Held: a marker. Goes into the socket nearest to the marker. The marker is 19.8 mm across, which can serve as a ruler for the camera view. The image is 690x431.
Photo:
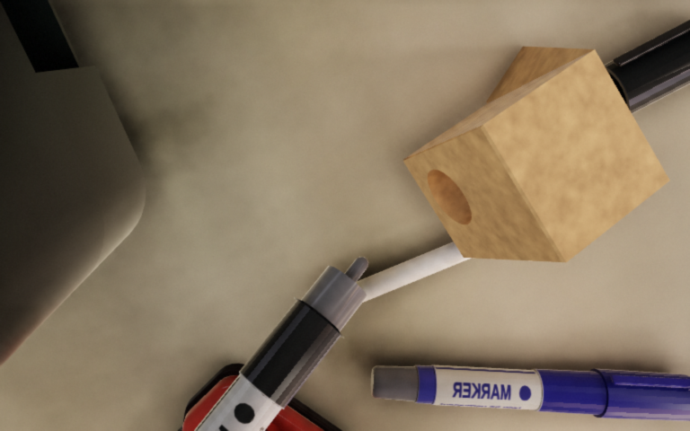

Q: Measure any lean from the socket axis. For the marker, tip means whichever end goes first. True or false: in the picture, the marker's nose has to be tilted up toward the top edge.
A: False

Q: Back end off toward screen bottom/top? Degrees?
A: Toward screen bottom, 16°

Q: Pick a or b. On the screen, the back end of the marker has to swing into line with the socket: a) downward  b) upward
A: b

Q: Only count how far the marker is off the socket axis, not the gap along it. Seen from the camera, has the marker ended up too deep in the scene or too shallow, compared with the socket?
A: Too deep

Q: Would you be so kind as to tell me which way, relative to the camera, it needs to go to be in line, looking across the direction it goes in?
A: Toward the camera

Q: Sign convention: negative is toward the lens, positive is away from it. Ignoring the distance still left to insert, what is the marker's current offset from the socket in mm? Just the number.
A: 6.7

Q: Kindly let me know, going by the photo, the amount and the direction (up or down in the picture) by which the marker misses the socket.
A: Down, 0.6 mm

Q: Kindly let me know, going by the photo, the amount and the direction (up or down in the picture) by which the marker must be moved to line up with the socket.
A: Up, 0.6 mm
